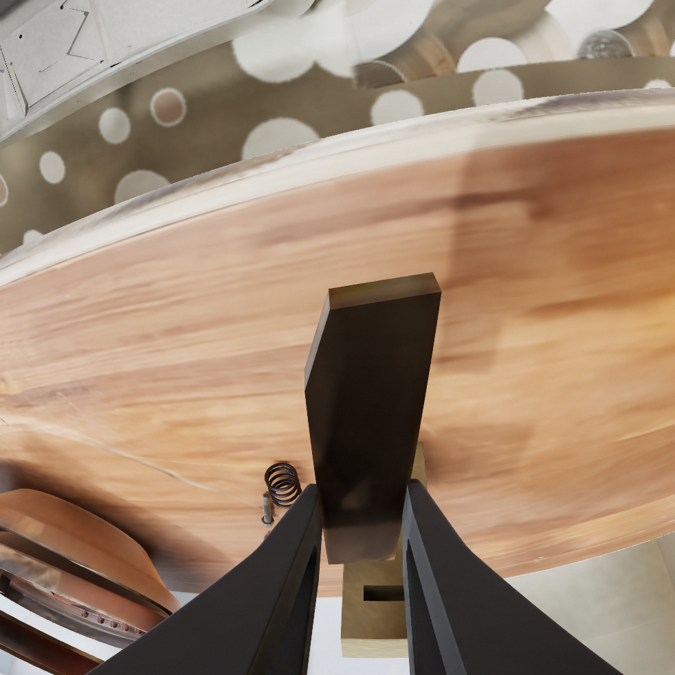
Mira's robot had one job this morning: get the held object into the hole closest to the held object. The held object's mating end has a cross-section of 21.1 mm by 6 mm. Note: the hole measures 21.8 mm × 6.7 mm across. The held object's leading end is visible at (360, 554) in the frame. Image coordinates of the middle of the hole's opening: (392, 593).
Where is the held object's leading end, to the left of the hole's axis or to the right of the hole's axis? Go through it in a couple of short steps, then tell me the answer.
Leading end at (360, 554), hole at (392, 593)
Gap along the axis ≈ 34.4 mm
Pushed straight in, it lands at (358, 587)
Its miss has a component of 34.2 px left
Scale that way ≈ 2.65 px/mm
Offset = 34.2 / 2.65 = 12.9 mm
=> Left
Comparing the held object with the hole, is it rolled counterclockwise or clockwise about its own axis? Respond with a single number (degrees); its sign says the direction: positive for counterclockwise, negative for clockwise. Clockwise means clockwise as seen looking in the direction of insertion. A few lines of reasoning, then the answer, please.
Across its leading end, its midline runs from (327, 556) to (393, 551)
Matched to the hole, that would run from (327, 553) to (393, 555)
So it's rolled about 7° counterclockwise
=> 7
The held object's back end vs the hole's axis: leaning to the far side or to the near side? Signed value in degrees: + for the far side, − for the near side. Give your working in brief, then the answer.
Leading end at (360, 554)
50 mm back along its center line: (363, 468)
If it were straight, that would be at (365, 470)
The difference has a component of 1.8 px to the far side
At about 3.6 px/mm, that's 1.8 / 3.6 = 0.5 mm
Its back end leans asin(0.5 / 50) = 1° that way, so its leading end points to the near side
=> 1
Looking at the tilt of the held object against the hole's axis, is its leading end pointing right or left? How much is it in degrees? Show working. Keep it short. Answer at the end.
Leading end at (360, 554)
50 mm back along its center line: (363, 468)
If it were straight, that would be at (365, 470)
The difference has a component of 2.2 px left
At about 4.41 px/mm, that's 2.2 / 4.41 = 0.5 mm
Its back end leans asin(0.5 / 50) = 1° that way, so its leading end points right
=> Right, 1 deg
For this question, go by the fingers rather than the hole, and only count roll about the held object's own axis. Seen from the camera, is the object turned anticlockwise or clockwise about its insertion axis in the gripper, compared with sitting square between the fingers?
Anticlockwise
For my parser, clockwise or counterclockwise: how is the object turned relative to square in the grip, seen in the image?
counterclockwise
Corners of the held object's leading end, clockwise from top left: (327, 548), (391, 543), (394, 559), (328, 565)
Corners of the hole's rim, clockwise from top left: (363, 585), (420, 584), (421, 600), (363, 600)
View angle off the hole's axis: 18 deg
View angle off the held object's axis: 23 deg
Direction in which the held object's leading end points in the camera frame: [-0.04, 0.83, 0.56]
